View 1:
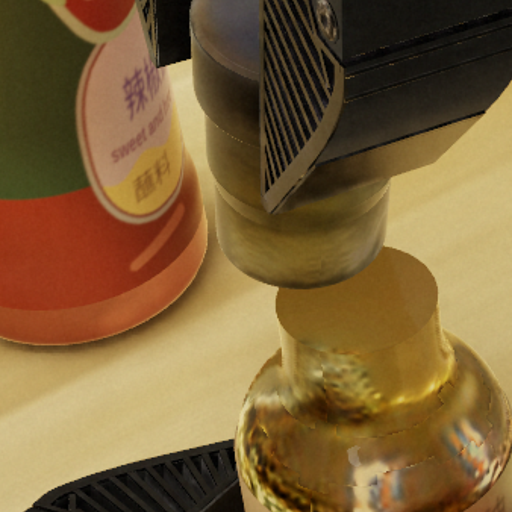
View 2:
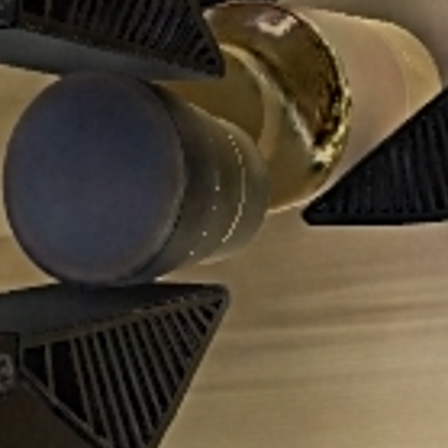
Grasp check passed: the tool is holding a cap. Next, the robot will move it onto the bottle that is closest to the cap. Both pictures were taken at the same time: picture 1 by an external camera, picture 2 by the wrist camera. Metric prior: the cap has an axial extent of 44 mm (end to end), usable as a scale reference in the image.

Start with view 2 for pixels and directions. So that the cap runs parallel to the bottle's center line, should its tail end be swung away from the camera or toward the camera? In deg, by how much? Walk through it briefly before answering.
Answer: Leading end at (204,189)
30 mm back along its center line: (131,184)
If it were straight, that would be at (142,208)
The difference has a component of 6.9 px away from the camera
At about 5.56 px/mm, that's 6.9 / 5.56 = 1.2 mm
Its tail end leans asin(1.2 / 30) = 2° that way, so its leading end points toward the camera
=> 2° toward

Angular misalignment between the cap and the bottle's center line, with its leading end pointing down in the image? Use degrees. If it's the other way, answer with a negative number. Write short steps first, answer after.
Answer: Leading end at (204,189)
30 mm back along its center line: (131,184)
If it were straight, that would be at (142,208)
The difference has a component of 25.2 px up in the image
At about 6.27 px/mm, that's 25.2 / 6.27 = 4.0 mm
Its tail end leans asin(4.0 / 30) = 8° that way, so its leading end points down in the image
=> 8
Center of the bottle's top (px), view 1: (356,297)
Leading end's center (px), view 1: (301,228)
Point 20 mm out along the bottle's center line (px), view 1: (343,196)
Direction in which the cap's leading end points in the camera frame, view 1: [-0.01, 0.72, 0.70]
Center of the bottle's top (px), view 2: (201,113)
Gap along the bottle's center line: 5.0 mm
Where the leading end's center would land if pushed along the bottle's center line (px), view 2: (213,187)
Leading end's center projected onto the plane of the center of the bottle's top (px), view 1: (305,252)

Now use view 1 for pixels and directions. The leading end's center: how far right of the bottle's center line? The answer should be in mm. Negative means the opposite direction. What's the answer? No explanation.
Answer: -6.8

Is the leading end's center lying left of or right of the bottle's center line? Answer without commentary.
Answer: Left
